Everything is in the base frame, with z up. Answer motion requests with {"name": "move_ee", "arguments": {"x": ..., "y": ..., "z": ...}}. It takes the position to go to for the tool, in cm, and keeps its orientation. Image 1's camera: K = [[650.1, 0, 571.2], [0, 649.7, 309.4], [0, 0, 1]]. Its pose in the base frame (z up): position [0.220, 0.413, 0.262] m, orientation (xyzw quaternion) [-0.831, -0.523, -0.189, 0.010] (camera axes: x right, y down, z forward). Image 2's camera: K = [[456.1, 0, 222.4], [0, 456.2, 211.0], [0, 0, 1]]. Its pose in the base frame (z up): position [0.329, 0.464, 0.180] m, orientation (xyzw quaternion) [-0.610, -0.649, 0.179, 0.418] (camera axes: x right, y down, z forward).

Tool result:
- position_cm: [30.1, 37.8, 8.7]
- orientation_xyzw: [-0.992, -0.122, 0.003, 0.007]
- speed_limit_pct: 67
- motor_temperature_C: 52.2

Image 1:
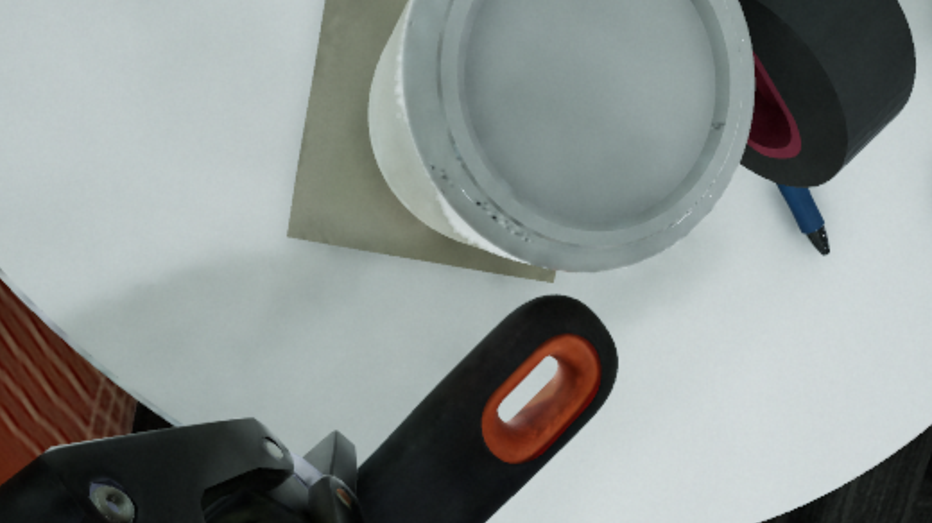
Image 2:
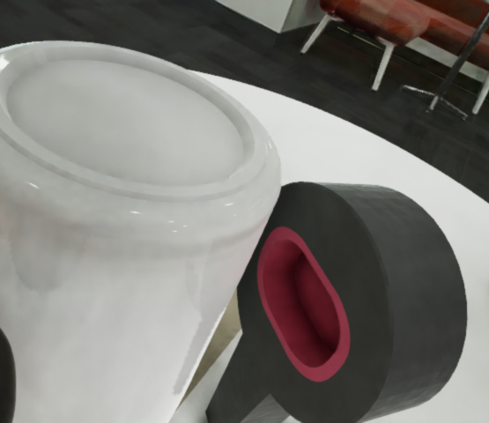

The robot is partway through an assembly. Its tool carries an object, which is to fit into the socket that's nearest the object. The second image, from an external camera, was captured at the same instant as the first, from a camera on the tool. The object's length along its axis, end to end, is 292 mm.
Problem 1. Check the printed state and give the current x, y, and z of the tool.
[30.1, 37.8, 8.7]
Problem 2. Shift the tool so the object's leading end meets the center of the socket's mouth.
{"name": "move_ee", "arguments": {"x": 26.2, "y": 44.9, "z": 8.0}}
